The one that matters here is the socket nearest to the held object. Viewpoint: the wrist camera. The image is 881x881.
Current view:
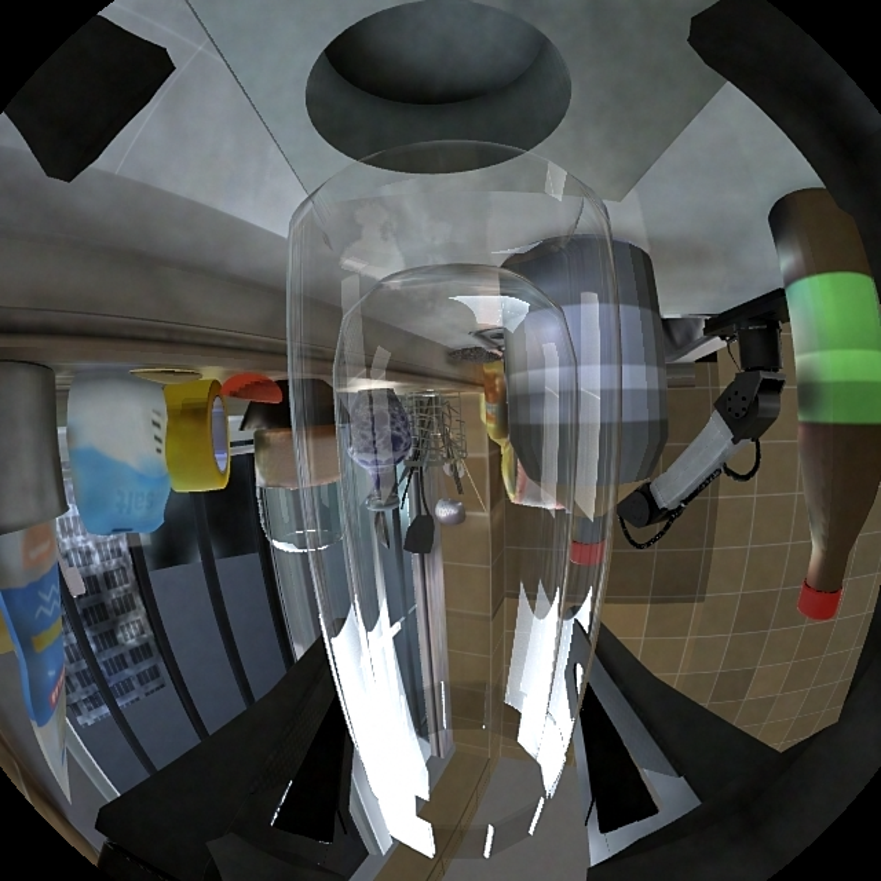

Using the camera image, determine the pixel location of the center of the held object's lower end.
x=448, y=215
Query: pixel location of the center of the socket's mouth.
x=439, y=104
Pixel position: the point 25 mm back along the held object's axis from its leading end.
x=453, y=339
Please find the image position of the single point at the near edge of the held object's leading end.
x=442, y=134
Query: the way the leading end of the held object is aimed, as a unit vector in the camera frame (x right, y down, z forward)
[-0.04, -0.99, -0.16]
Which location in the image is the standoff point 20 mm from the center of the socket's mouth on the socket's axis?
x=444, y=163
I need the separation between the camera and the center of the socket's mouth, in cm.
10.1 cm
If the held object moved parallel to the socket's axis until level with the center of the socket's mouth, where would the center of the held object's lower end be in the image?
x=439, y=97
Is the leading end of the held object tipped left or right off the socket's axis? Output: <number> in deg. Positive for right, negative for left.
+1.1
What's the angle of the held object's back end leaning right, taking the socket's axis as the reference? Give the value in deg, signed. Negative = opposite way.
-1.1
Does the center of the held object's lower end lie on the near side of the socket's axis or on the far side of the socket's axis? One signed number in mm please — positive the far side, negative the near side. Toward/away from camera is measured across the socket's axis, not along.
-3
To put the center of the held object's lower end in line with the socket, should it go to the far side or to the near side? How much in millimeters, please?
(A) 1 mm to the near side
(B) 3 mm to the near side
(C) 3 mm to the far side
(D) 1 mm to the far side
C
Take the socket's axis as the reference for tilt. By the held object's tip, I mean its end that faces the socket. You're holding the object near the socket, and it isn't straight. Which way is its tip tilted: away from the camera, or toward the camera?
toward
